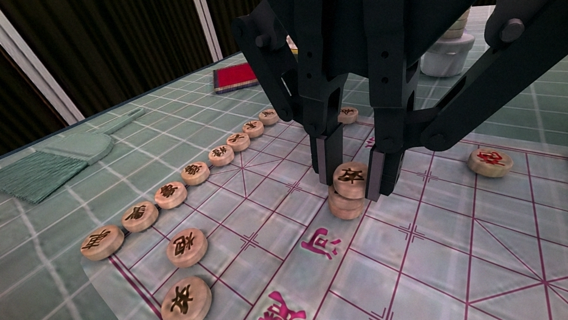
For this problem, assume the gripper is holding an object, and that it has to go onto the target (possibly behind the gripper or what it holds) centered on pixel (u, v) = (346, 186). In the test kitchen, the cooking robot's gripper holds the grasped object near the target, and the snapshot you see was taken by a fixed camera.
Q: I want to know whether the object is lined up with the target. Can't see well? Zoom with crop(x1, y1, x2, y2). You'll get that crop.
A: crop(290, 150, 390, 250)
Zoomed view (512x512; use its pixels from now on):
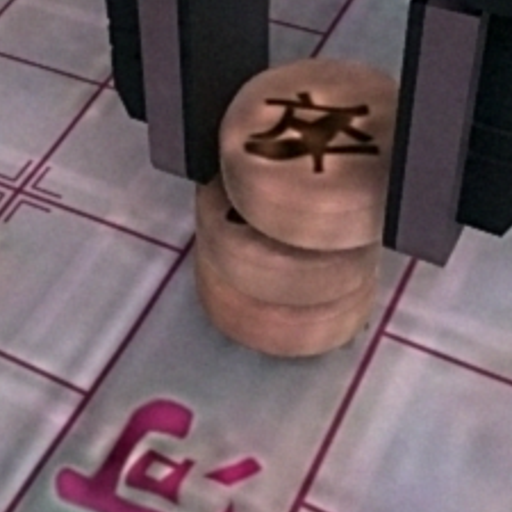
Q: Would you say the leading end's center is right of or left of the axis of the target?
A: right
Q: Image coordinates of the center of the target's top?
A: (289, 188)
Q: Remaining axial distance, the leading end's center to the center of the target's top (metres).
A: 0.0048 m
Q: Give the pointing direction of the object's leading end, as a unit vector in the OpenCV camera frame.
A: [0.21, 0.72, 0.66]
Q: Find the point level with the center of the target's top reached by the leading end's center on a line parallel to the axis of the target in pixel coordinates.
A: (320, 202)
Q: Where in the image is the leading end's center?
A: (322, 176)
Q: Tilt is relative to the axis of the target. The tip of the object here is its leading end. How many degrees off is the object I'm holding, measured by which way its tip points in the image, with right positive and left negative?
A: 2.2°
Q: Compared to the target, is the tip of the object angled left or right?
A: Right.
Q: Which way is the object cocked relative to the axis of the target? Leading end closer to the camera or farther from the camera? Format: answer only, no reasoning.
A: farther
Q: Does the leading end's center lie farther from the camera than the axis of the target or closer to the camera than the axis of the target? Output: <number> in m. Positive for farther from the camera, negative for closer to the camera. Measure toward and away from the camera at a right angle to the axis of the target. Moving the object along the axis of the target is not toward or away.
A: -0.0020
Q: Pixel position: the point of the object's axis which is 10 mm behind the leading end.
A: (321, 123)
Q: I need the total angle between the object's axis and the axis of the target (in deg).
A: 5.2°
